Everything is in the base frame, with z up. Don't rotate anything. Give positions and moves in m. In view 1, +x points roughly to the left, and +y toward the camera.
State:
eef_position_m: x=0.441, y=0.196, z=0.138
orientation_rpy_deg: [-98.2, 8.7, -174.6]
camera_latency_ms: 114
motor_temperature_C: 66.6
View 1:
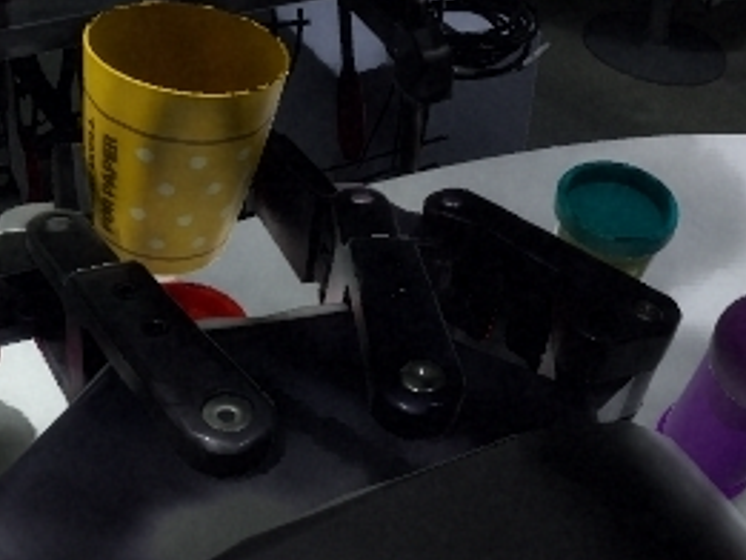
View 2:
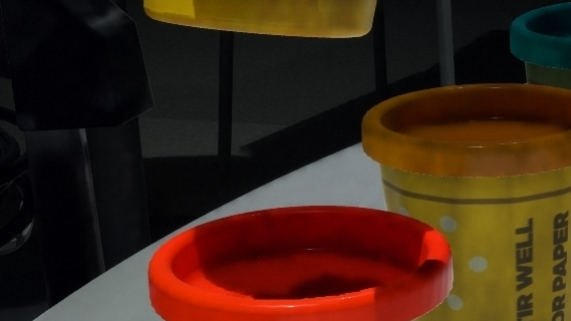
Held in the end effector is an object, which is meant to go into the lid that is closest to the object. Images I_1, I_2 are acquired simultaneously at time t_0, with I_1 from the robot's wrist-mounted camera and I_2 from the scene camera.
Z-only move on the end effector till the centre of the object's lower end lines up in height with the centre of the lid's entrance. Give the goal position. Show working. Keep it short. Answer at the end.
Now at x=0.441, y=0.196, z=0.138
Move by x=0.000, y=0.000, z=-0.038
x: 0.441 + 0.000 = 0.441
y: 0.196 + 0.000 = 0.196
z: 0.138 - 0.038 = 0.100
Answer: x=0.441, y=0.196, z=0.100

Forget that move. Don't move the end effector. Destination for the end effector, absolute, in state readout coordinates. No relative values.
x=0.441, y=0.196, z=0.138
